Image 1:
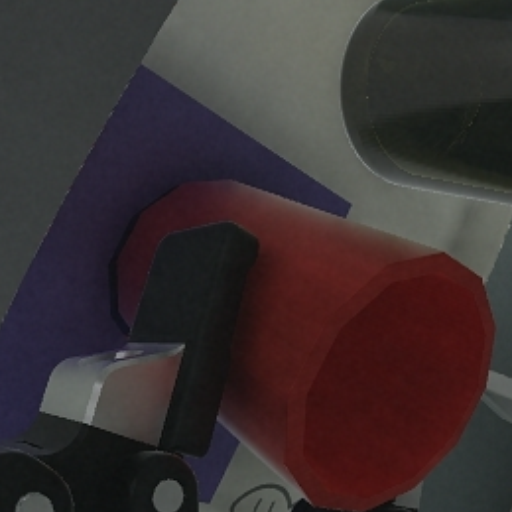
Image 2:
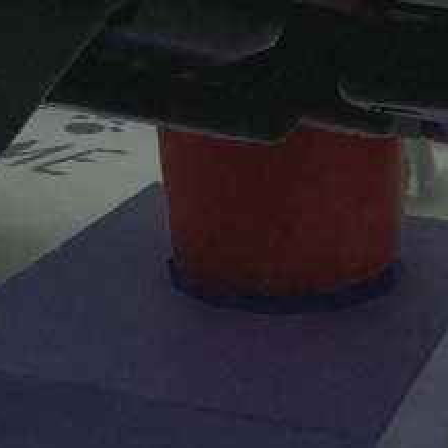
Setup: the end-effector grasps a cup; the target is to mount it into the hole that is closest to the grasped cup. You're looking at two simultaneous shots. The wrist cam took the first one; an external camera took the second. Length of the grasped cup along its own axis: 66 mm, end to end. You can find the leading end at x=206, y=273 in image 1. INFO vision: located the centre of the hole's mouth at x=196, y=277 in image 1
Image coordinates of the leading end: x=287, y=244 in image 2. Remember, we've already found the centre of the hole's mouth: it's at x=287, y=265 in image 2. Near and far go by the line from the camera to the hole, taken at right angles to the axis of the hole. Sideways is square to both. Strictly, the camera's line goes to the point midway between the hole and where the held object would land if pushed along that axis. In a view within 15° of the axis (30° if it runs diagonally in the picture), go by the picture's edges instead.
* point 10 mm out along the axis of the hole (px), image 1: x=218, y=288
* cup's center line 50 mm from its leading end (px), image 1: x=340, y=355
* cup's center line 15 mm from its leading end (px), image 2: x=283, y=169
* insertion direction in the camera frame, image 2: [-0.04, 0.87, 0.49]
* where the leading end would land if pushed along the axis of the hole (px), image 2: x=288, y=261
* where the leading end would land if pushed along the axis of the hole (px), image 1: x=198, y=269

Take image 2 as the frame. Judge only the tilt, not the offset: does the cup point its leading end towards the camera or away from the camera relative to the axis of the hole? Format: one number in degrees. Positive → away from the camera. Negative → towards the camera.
2

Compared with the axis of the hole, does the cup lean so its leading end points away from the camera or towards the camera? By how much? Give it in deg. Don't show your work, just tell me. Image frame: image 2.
away, 2 deg

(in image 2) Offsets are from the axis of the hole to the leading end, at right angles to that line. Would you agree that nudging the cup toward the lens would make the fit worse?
No

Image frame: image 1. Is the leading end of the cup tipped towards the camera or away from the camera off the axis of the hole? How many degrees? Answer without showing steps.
away, 1 deg

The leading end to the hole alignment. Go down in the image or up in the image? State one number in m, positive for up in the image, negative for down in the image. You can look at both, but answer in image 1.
-0.0018

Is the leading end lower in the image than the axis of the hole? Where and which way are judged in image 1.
no
